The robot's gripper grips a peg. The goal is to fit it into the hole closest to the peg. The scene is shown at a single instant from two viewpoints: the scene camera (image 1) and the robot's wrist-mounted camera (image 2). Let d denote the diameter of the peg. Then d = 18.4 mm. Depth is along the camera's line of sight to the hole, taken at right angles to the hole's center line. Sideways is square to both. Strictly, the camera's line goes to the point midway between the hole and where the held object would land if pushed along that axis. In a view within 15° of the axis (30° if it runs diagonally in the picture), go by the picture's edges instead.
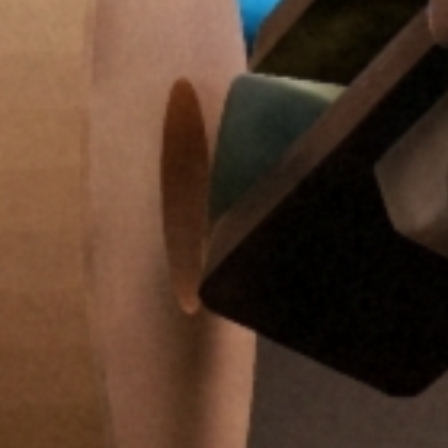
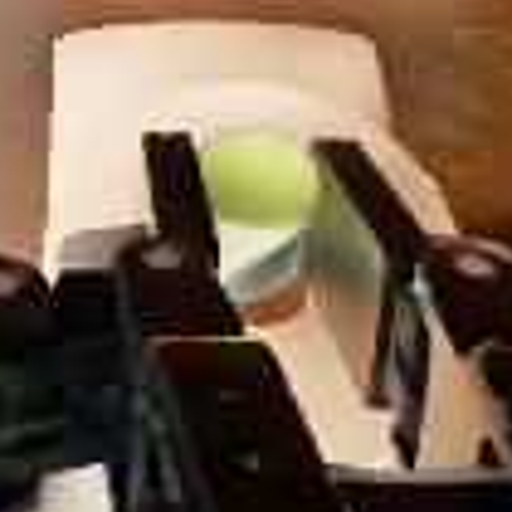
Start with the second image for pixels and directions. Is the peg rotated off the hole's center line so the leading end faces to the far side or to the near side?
Near side

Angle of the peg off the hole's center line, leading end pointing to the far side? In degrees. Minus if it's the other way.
-12

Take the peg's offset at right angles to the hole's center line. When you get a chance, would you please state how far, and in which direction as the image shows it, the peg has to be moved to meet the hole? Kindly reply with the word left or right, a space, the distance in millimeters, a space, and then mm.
right 3.3 mm

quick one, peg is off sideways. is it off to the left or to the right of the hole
to the left

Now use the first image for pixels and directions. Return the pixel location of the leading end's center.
(219, 176)

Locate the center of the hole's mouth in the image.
(187, 194)

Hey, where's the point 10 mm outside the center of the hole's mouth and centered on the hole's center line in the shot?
(303, 189)

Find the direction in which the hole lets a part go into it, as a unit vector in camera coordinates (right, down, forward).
[-0.99, 0.06, 0.12]

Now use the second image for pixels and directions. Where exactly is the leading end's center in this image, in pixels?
(236, 250)

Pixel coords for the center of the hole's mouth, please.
(255, 262)

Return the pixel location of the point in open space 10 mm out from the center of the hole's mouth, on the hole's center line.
(264, 237)

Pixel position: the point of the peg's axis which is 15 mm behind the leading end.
(252, 191)

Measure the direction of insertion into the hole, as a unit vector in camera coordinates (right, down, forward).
[0.01, 0.54, 0.84]

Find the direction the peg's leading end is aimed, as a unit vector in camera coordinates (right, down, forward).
[-0.05, 0.70, 0.71]

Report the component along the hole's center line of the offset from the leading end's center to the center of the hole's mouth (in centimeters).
0.22 cm

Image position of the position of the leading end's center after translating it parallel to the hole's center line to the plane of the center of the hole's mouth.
(235, 256)

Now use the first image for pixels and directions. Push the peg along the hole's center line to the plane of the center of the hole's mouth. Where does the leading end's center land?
(194, 177)

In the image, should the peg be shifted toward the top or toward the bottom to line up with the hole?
Toward the bottom

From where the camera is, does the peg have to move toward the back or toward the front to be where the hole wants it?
front

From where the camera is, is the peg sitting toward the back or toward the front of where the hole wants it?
back
